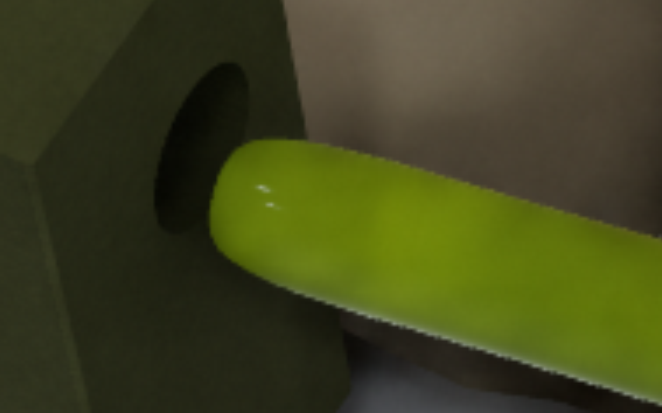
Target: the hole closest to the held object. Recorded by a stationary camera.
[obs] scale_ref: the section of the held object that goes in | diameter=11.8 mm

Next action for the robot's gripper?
Tilt the held object's back end 5° down in the image, pivoting on its leading end. Move the held object 0.25 cm up in the image and 0.41 cm closer to the camera. Then guide it straight in.
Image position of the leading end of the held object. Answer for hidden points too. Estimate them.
(228, 193)
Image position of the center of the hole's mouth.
(202, 148)
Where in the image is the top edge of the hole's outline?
(235, 62)
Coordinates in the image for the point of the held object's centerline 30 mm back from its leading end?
(588, 299)
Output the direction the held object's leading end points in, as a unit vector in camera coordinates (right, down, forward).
[-0.88, -0.25, 0.40]
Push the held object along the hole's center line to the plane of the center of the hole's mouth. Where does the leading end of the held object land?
(210, 186)
